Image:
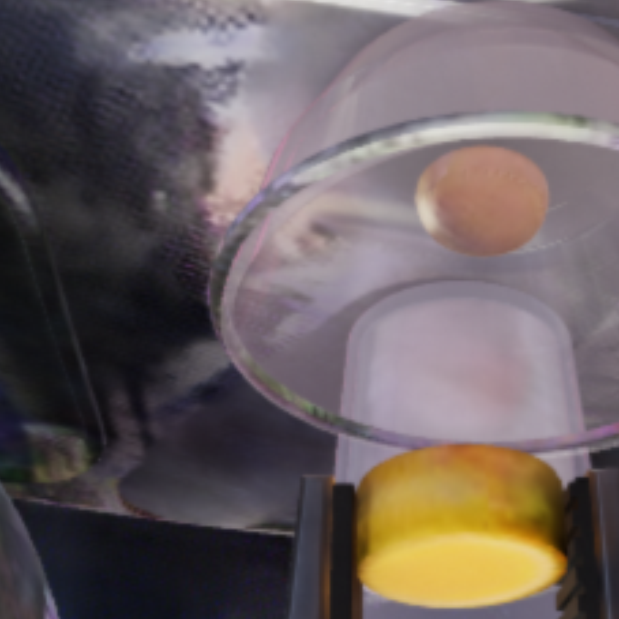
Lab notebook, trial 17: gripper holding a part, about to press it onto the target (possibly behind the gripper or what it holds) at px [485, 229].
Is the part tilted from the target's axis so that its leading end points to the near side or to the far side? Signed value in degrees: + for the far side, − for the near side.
5
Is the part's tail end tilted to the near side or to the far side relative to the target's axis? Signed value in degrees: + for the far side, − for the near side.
-5
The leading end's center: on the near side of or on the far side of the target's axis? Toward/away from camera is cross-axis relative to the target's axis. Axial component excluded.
Far side
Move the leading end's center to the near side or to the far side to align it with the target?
Near side
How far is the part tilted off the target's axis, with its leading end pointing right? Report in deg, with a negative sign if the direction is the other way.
-1
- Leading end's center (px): [459, 491]
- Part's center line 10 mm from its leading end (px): [460, 550]
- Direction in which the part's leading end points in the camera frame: [0.01, -0.77, 0.63]
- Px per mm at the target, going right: 5.6
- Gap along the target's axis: 46 mm
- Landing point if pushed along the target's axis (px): [457, 254]
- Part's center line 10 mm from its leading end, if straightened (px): [459, 552]
